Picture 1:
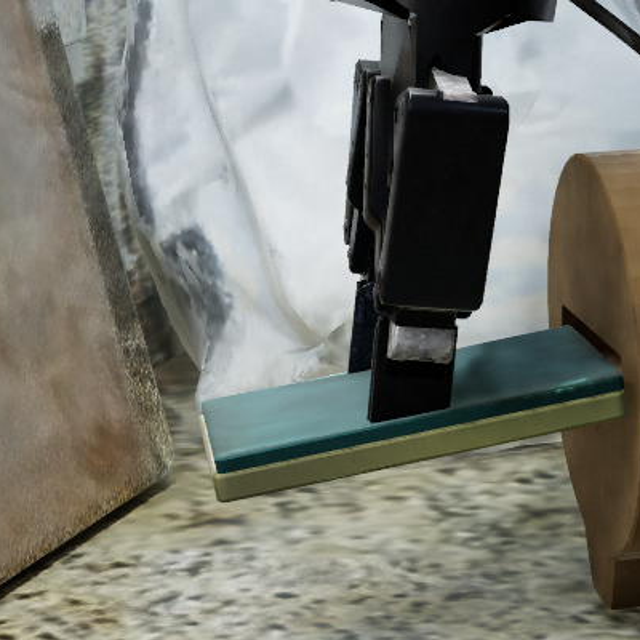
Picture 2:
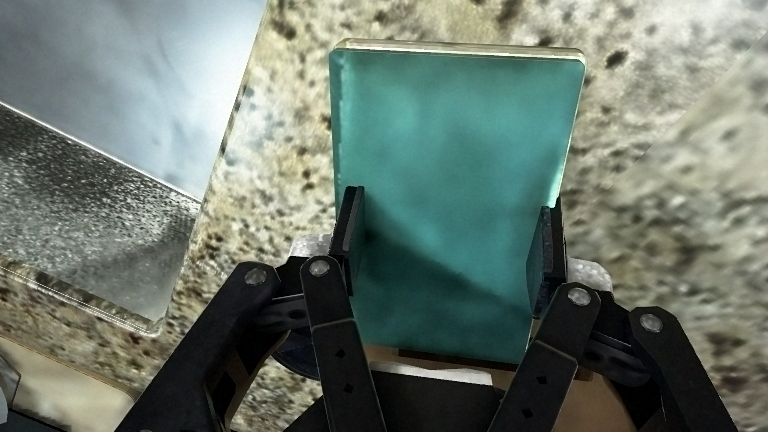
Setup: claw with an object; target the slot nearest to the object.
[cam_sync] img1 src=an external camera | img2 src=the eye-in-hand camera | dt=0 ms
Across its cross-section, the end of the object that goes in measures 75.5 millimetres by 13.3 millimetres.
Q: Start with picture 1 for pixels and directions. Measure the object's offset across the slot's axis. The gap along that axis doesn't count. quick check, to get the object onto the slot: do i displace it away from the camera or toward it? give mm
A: away from the camera, 24.3 mm
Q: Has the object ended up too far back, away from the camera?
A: No
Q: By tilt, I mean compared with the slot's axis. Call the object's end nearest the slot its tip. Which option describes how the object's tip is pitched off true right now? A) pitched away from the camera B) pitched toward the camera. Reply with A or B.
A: B
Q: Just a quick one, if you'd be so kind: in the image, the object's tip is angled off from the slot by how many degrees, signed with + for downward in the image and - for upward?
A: -6.5°
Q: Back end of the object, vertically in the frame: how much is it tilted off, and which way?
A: 6.5°, down
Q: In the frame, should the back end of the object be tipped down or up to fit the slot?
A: up
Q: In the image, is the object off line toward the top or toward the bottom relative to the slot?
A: Toward the bottom
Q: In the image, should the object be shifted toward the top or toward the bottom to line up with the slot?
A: Toward the top
